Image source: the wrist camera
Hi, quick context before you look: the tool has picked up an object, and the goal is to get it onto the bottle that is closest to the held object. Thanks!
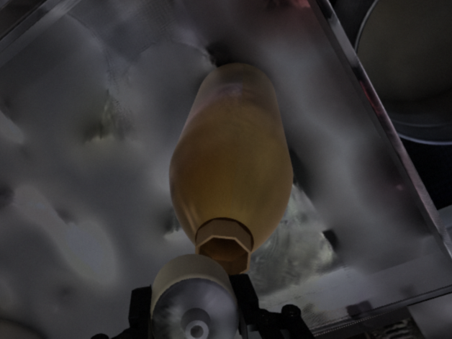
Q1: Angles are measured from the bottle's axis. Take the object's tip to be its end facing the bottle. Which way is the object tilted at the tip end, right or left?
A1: Left
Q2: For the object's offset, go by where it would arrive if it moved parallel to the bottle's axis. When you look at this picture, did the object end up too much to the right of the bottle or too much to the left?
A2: left
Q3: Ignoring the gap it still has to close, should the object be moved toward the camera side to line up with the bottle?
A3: No
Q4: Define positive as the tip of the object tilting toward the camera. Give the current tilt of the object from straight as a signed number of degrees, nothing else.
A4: -22
